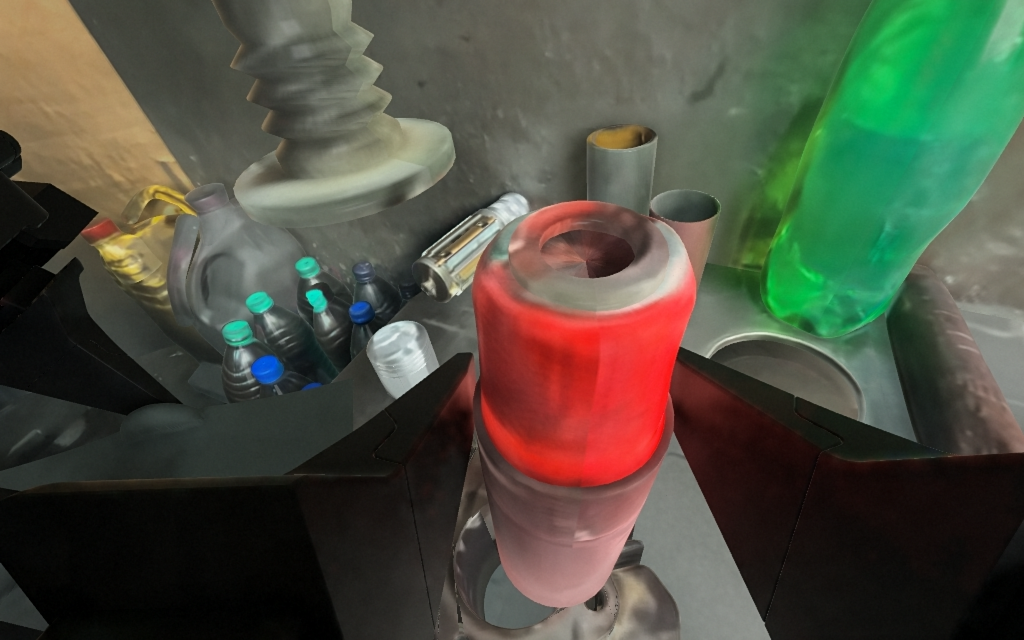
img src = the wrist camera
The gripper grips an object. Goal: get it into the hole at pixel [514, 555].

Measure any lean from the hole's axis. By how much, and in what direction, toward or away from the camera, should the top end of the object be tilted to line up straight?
1.9° away from the camera

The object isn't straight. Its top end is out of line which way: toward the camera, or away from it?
toward

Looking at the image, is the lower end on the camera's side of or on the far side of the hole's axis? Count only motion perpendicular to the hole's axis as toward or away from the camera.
Far side

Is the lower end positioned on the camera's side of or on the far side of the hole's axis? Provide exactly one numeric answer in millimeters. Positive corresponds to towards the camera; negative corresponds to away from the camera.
-1

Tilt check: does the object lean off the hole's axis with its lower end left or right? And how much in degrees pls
4.5 degrees left

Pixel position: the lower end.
x=555, y=538

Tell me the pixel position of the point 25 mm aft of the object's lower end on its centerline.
x=558, y=514

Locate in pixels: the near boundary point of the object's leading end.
x=573, y=606

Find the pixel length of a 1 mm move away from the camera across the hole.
2.7

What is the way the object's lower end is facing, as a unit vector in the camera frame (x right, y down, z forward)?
[0.03, 0.71, 0.71]

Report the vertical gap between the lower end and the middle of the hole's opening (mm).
4

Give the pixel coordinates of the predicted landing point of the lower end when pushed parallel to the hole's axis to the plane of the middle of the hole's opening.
x=556, y=542

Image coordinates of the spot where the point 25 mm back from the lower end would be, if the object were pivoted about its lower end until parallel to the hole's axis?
x=552, y=513
